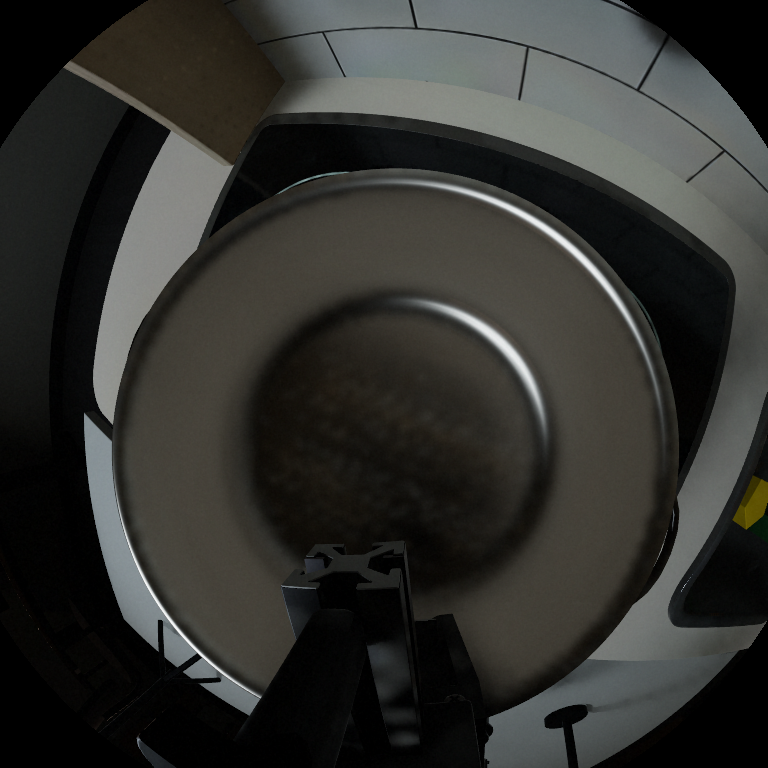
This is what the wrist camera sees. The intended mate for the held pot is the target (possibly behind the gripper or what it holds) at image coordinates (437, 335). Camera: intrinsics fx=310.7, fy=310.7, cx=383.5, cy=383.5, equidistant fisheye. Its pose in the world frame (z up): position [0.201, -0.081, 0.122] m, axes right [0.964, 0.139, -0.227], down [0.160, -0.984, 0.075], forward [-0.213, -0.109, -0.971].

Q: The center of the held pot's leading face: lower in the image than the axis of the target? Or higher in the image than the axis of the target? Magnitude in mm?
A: lower, 38.6 mm

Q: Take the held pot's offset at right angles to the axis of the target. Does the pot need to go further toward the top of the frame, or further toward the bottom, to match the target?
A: Further toward the top

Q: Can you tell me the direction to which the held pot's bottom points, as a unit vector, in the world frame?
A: [-0.07, -0.29, -0.95]

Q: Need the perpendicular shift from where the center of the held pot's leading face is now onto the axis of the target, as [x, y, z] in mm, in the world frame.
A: [7.7, 40.1, 0.0]

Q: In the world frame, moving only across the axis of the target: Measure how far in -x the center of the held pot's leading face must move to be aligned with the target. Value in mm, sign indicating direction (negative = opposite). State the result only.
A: -7.7

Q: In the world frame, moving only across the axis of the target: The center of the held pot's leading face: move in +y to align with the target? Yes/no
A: yes

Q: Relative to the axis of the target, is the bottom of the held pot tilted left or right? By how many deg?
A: left, 6 deg

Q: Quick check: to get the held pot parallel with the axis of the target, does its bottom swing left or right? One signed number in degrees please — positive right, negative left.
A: 6

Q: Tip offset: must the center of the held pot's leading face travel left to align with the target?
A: no

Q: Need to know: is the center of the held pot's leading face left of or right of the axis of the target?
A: left

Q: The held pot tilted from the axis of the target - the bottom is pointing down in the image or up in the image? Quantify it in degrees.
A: down, 16 deg

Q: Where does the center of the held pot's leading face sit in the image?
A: (389, 451)

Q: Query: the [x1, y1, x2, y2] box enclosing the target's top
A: [164, 124, 730, 603]

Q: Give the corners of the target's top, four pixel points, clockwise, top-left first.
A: (263, 124), (730, 279), (597, 603), (164, 408)

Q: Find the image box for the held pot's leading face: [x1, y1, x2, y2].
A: [249, 305, 540, 595]

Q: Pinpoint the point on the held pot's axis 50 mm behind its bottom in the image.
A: (361, 456)

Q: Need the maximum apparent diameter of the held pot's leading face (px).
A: 293 px

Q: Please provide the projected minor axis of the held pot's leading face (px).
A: 290 px

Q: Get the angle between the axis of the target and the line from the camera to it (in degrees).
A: 6 deg

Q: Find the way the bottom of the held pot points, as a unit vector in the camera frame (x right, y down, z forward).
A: [0.11, 0.20, 0.97]

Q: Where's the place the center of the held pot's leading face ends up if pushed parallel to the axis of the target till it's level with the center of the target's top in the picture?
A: (402, 434)

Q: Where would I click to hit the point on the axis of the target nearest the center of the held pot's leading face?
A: (433, 328)
